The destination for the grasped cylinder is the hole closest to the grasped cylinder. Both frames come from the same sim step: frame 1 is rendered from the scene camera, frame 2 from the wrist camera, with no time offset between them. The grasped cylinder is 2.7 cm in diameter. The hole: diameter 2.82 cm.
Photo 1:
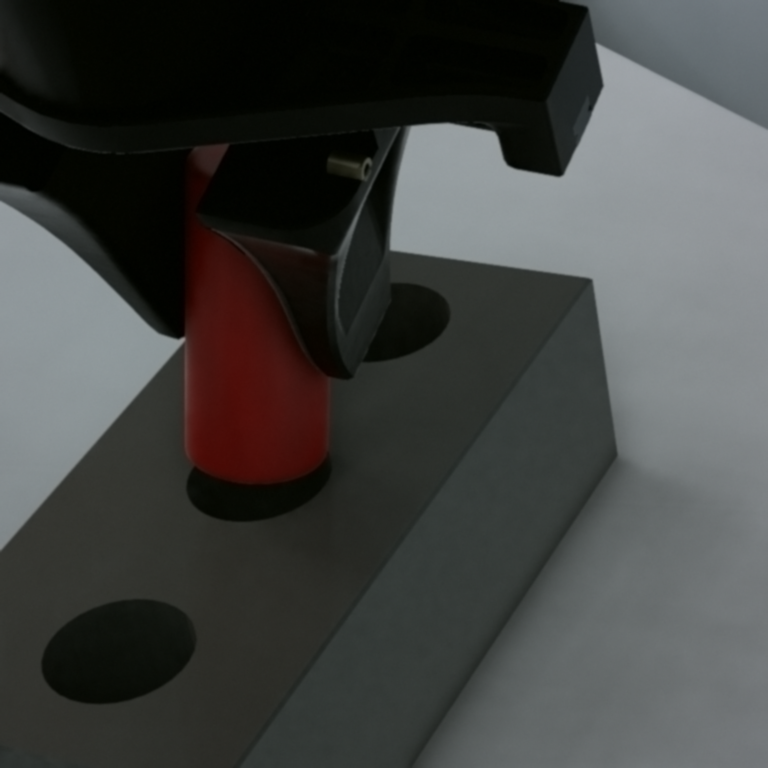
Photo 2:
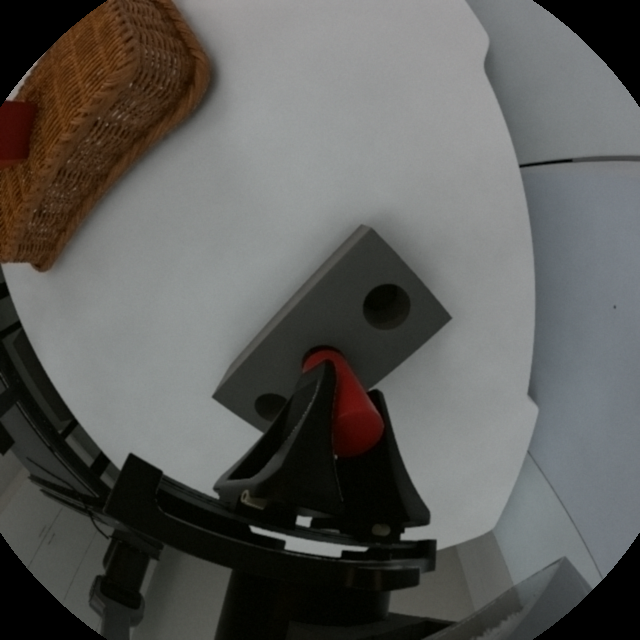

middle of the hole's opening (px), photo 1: [259, 475]
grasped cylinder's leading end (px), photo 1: [256, 452]
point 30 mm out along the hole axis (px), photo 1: [229, 347]
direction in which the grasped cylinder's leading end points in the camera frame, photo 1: [-0.03, 0.89, 0.45]
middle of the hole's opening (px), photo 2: [324, 364]
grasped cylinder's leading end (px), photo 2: [324, 370]
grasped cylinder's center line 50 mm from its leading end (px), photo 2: [347, 421]
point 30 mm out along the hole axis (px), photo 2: [322, 395]
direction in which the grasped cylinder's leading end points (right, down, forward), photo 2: [-0.19, -0.30, 0.94]
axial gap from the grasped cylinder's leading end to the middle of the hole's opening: 5.5 mm
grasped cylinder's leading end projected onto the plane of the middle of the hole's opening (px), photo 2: [324, 365]
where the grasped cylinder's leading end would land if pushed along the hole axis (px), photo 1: [261, 475]
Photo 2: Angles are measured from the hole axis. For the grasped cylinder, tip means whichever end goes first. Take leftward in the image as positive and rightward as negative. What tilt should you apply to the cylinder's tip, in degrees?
-13°
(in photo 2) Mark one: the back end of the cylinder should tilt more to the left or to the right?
left
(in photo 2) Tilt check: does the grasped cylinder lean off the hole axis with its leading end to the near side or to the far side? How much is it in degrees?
far side, 5°
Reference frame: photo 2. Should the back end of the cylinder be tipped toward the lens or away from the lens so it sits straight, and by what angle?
Away from the lens, 5°
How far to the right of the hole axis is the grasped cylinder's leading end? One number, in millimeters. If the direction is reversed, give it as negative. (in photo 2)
0.5
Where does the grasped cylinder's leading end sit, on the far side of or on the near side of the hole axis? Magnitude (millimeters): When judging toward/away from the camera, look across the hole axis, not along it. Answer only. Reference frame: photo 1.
near side, 0.2 mm
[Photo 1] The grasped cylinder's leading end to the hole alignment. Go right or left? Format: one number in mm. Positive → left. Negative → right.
0.5
